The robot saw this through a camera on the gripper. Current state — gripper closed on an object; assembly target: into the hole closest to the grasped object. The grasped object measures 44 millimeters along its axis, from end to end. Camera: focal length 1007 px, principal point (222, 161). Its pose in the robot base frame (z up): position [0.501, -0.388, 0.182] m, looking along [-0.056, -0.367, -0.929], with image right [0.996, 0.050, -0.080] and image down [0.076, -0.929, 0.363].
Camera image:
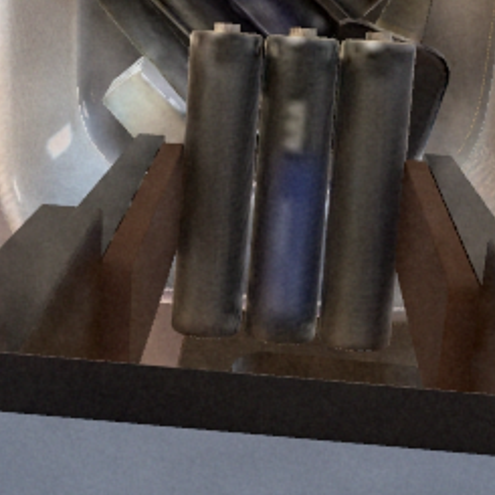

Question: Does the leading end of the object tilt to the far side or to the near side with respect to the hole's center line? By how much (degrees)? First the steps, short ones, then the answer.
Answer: If it were straight, the object would be seen about 59° from end-on
It's seen about 73° from end-on
Its back end leans 73 - 59 = 14° to the far side, so its leading end points to the near side
Final answer: 14° to the near side

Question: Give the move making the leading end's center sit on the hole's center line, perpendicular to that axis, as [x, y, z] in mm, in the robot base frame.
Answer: [9.7, 0.0, -8.5]

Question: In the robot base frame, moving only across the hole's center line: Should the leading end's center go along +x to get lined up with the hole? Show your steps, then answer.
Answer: Move right ≈ 9.3 mm, along [1.00, 0.00, 0.05]
Move to the far side ≈ 9.0 mm, along [0.05, 0.00, -1.00]
x: 9.3 × 1.0 + 9.0 × 0.05 = 9.8 mm
Final answer: Yes

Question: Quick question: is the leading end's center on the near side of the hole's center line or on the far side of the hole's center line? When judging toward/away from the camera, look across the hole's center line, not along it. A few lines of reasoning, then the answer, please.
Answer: Leading end at (279, 337), hole at (337, 377)
Gap along the axis ≈ 11.4 mm
Pushed straight in, it lands at (273, 403)
Its miss has a component of 33.6 px to the near side
Scale that way ≈ 3.75 px/mm
Offset = 33.6 / 3.75 = 9.0 mm
Final answer: Near side

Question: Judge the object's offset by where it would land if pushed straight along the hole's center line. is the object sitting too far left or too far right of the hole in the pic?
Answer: too far left

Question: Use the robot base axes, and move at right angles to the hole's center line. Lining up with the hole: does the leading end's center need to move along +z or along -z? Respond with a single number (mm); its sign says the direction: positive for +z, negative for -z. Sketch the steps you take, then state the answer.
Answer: Move right ≈ 9.3 mm, along [1.00, 0.00, 0.05]
Move to the far side ≈ 9.0 mm, along [0.05, 0.00, -1.00]
z: 9.3 × 0.05 + 9.0 × -1.0 = -8.5 mm
Final answer: -8.5

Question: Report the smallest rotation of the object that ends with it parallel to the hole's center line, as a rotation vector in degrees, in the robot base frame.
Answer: [14, 0, 0]
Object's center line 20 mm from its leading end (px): (289, 201)
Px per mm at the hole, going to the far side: 3.6
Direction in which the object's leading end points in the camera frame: [-0.07, 0.99, 0.13]
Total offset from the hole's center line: 12.9 mm
